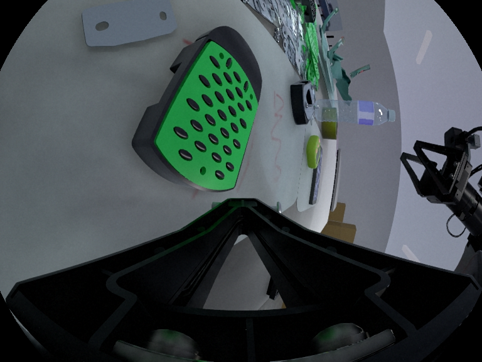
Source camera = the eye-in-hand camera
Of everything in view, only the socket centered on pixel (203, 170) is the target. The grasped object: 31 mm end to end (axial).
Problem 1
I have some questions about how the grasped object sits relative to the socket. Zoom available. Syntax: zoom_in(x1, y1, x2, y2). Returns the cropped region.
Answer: zoom_in(150, 140, 270, 260)
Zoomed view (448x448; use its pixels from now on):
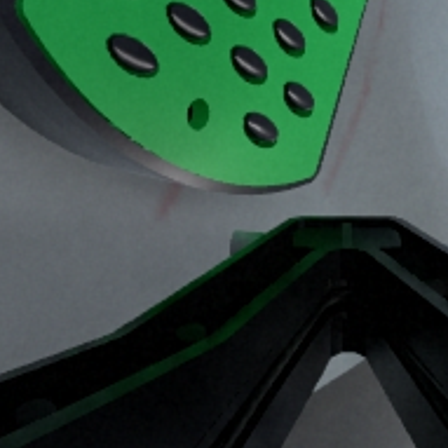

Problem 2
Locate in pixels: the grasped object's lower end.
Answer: (234, 245)

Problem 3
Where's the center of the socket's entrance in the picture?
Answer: (198, 114)

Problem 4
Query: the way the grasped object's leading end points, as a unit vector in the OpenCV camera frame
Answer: [-0.99, -0.05, 0.13]

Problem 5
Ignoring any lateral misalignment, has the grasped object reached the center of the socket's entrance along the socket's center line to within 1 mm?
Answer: no

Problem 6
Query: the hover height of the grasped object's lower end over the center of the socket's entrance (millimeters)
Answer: 10.7

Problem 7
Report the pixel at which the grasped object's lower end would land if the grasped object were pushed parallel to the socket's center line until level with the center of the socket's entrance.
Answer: (174, 228)

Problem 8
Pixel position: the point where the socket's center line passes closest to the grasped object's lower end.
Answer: (260, 122)

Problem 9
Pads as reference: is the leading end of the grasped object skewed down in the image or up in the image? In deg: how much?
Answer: Unclear from this view: somewhere between 43° up and 16° down. A closer look or another angle would help.

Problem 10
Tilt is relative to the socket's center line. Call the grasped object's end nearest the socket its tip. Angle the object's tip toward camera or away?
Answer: away
